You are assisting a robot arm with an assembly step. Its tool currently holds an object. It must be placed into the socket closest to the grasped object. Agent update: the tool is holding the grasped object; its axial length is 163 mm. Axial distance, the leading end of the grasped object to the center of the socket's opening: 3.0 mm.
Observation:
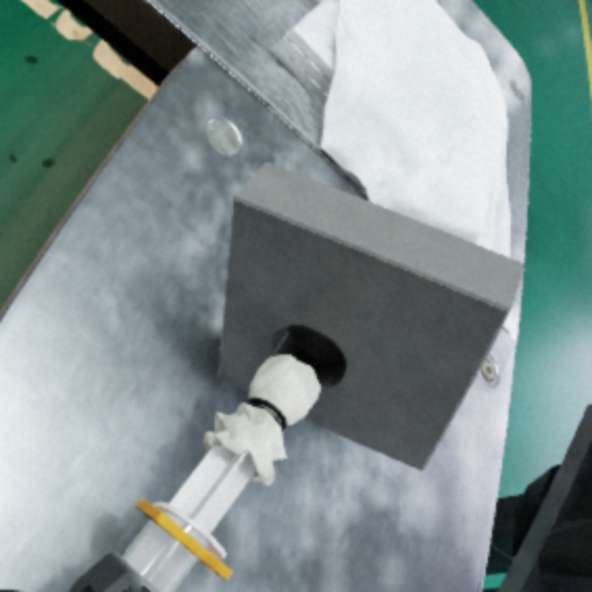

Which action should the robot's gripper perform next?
Tilt the object's back end 3.9° right and 8.0° towards the camera, pivoting on its leading end. Move the object 2.8 mm towards the camera. Then guide it straight in.
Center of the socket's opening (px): (308, 357)
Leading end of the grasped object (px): (301, 368)
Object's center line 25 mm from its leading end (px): (256, 430)
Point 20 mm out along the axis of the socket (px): (279, 404)
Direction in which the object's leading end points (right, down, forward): [0.51, -0.61, 0.60]
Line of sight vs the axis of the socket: 52.0°
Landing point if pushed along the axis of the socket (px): (305, 361)
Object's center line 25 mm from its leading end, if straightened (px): (264, 429)
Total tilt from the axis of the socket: 8.9°
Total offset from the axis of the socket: 2.8 mm
